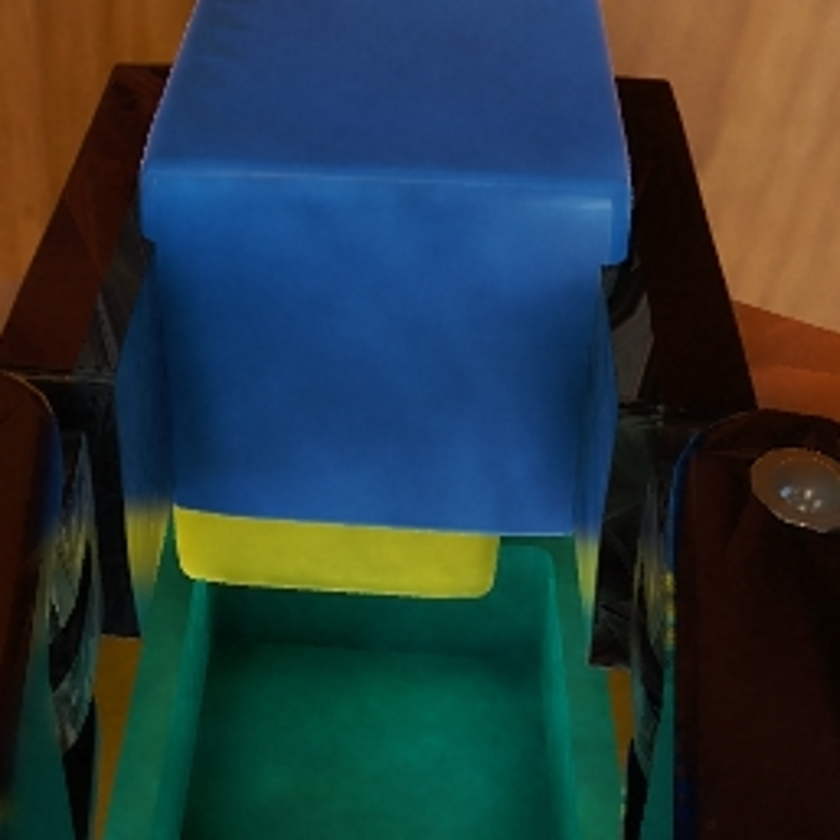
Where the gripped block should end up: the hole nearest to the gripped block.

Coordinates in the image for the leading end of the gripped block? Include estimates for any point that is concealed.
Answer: [380, 382]

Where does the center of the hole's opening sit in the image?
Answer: [370, 694]

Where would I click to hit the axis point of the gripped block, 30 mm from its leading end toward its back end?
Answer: [388, 54]

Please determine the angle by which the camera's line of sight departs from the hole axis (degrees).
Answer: 37°

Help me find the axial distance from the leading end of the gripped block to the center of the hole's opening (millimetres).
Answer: 34 mm

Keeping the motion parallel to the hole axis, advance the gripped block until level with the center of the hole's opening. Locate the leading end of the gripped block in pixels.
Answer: [374, 664]

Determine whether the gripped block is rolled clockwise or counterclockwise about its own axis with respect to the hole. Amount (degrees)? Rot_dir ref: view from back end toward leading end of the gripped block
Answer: Clockwise, 1°

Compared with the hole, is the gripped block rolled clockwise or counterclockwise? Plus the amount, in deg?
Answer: Clockwise, 1°

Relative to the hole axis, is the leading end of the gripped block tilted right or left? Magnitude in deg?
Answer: 0°

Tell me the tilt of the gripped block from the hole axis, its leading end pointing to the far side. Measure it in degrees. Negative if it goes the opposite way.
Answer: 1

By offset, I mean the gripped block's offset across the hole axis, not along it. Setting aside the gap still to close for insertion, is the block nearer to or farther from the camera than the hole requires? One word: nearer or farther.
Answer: farther
